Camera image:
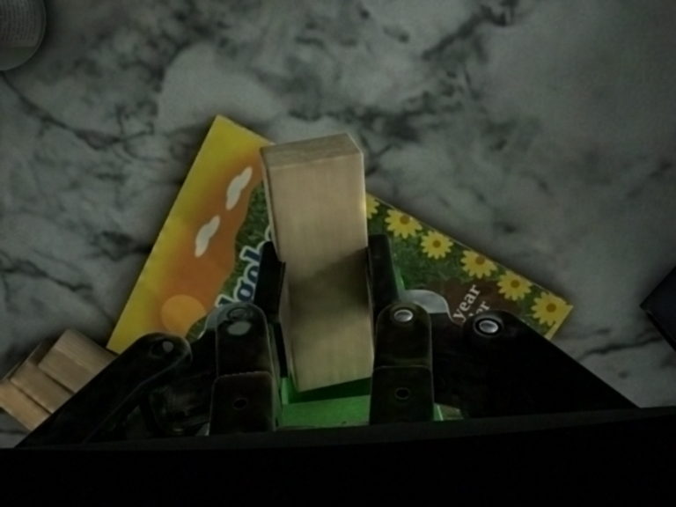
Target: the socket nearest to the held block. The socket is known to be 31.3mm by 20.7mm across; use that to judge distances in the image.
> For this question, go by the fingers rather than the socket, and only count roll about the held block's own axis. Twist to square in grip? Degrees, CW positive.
+12°
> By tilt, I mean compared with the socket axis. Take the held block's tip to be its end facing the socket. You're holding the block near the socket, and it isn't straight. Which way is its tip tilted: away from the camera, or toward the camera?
away
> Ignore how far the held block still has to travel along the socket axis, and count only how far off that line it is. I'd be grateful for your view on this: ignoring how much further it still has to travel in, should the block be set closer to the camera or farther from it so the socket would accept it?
farther
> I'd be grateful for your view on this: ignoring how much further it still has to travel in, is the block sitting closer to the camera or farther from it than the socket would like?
closer
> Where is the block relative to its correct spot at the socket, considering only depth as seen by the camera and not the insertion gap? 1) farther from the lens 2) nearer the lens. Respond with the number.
2
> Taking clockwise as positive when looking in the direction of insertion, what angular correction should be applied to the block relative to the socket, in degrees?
11°
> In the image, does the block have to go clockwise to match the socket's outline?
Yes.
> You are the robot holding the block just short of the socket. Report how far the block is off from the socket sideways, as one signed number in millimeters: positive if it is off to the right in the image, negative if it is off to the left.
+1.4 mm
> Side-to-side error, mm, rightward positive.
1.4 mm
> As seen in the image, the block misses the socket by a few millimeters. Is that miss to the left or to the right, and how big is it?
To the right, 1.4 mm
